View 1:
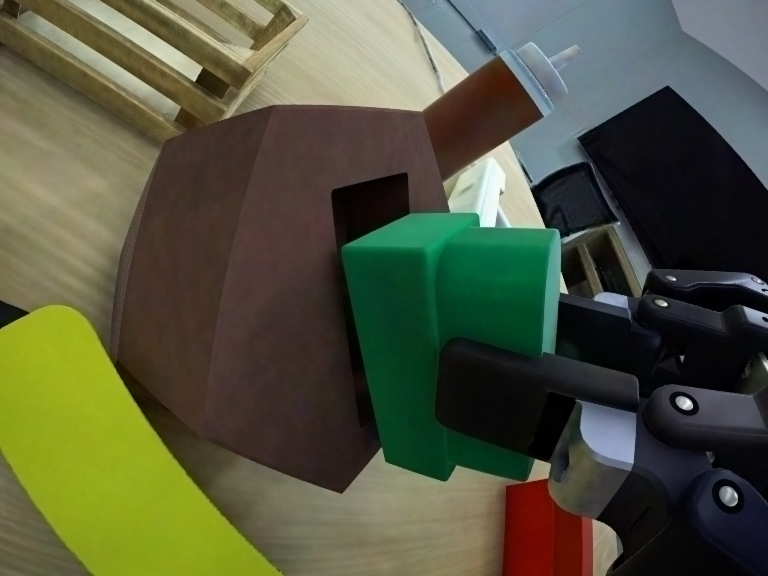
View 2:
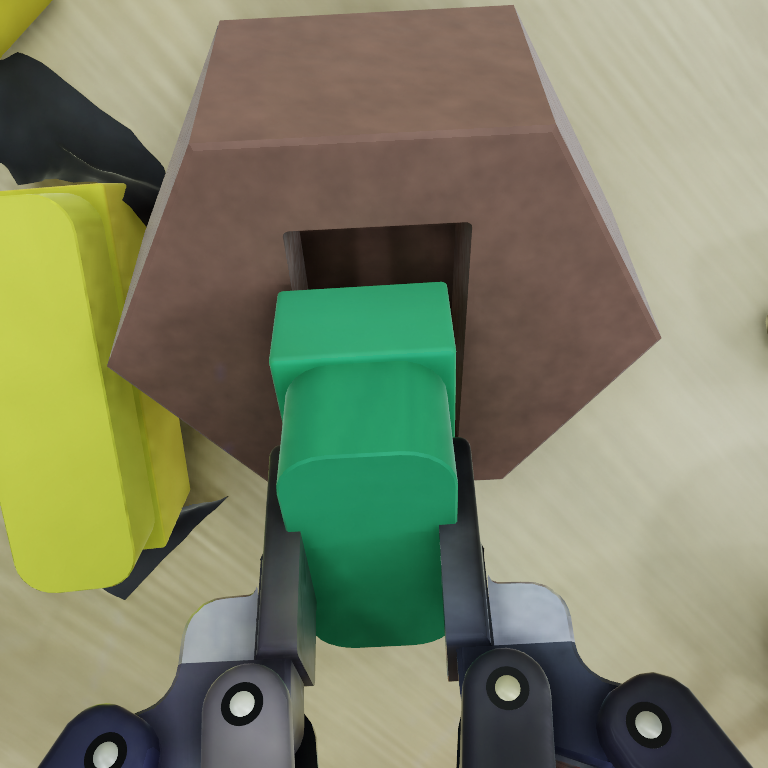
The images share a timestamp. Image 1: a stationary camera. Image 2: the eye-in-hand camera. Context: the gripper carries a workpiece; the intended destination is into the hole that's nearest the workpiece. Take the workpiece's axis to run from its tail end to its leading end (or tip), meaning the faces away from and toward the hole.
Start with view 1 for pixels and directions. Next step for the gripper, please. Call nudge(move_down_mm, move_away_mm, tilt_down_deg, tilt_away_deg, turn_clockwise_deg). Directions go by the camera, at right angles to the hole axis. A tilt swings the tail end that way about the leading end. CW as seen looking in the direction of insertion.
nudge(-9.7, -2.9, 4, 3, 1)
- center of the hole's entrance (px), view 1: (383, 303)
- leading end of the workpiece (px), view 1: (399, 344)
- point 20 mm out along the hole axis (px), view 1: (454, 317)
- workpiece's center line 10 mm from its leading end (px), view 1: (433, 350)
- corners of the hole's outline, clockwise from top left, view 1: (330, 190), (407, 171), (415, 368), (360, 430)
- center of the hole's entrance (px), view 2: (383, 354)
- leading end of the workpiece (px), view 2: (373, 406)
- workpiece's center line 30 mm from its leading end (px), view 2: (375, 524)
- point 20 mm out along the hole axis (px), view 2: (387, 431)
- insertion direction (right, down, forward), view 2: [-0.04, -0.76, 0.65]
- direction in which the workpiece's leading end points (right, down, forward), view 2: [-0.02, -0.70, 0.72]
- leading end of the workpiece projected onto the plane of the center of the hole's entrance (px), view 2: (372, 385)
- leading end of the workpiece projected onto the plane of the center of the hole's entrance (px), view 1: (380, 339)
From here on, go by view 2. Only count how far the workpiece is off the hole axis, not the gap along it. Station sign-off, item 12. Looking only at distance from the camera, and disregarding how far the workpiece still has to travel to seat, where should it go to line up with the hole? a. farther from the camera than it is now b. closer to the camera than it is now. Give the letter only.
b
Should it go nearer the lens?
Yes
